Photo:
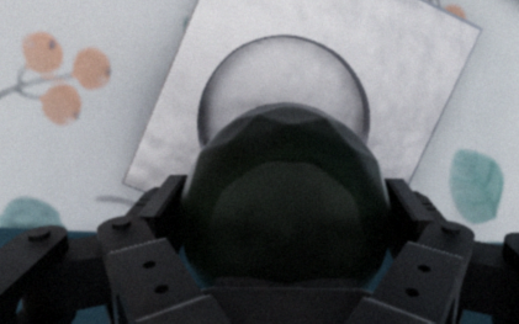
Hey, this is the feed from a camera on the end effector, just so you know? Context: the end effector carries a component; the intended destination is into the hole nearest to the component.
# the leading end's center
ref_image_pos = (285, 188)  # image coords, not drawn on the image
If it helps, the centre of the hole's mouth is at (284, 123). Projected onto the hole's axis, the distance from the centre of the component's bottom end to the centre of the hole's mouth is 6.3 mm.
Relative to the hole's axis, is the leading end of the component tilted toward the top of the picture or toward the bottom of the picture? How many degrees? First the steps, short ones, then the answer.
Leading end at (285, 188)
50 mm back along its center line: (286, 219)
If it were straight, that would be at (297, 230)
The difference has a component of 11.6 px toward the top of the picture
At about 2.91 px/mm, that's 11.6 / 2.91 = 4.0 mm
Its tail end leans asin(4.0 / 50) = 5° that way, so its leading end points toward the bottom of the picture
Answer: Down, 5 degrees

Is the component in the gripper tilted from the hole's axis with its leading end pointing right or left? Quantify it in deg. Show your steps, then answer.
Leading end at (285, 188)
50 mm back along its center line: (286, 219)
If it were straight, that would be at (297, 230)
The difference has a component of 11.6 px left
At about 3.02 px/mm, that's 11.6 / 3.02 = 3.8 mm
Its tail end leans asin(3.8 / 50) = 4° that way, so its leading end points right
Answer: Right, 4 degrees

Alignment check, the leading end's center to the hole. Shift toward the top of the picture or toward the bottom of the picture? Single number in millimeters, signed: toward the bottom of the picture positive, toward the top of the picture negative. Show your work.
Leading end at (285, 188), hole at (284, 123)
Gap along the axis ≈ 6.3 mm
Pushed straight in, it lands at (284, 184)
Its miss has a component of 60.8 px toward the bottom of the picture
Scale that way ≈ 2.1 px/mm
Offset = 60.8 / 2.1 = 29.0 mm
Answer: -29.0

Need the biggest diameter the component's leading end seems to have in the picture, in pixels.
172 px

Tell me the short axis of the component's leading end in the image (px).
169 px

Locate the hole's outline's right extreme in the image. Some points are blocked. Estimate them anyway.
(370, 122)

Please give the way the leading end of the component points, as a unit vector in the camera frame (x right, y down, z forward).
[-0.01, -0.05, 1.00]

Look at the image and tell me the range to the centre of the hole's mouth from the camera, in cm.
18.1 cm

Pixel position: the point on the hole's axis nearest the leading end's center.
(286, 125)
